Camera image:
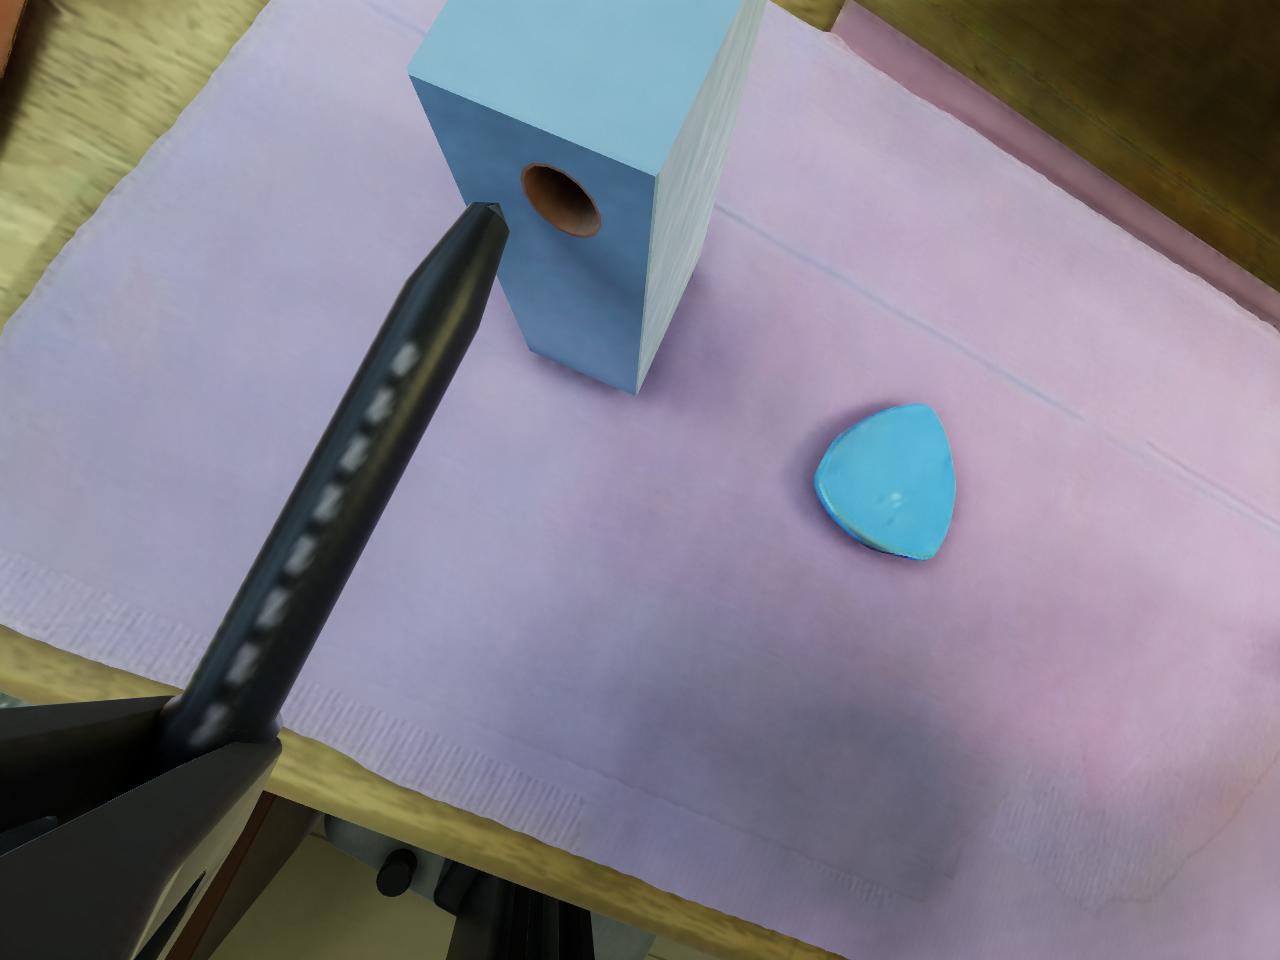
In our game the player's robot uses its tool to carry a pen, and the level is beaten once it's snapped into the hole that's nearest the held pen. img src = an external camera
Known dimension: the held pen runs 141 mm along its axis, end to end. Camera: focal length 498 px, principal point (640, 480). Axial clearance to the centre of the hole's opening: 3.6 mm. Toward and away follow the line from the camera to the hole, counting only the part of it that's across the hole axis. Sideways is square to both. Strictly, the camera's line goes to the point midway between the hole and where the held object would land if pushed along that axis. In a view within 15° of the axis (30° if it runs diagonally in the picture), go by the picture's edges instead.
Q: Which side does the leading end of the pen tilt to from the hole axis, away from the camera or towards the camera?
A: towards

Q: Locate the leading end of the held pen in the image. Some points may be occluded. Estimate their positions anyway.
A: (498, 202)

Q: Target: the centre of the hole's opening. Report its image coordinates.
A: (561, 203)

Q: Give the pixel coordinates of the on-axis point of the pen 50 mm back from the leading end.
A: (328, 520)

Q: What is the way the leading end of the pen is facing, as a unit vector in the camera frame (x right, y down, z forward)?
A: [0.43, -0.90, 0.10]

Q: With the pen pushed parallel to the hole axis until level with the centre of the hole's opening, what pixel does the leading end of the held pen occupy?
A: (509, 182)

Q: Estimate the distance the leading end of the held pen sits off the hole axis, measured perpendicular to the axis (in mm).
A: 8.1 mm

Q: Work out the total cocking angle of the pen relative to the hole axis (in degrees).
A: 3.9°
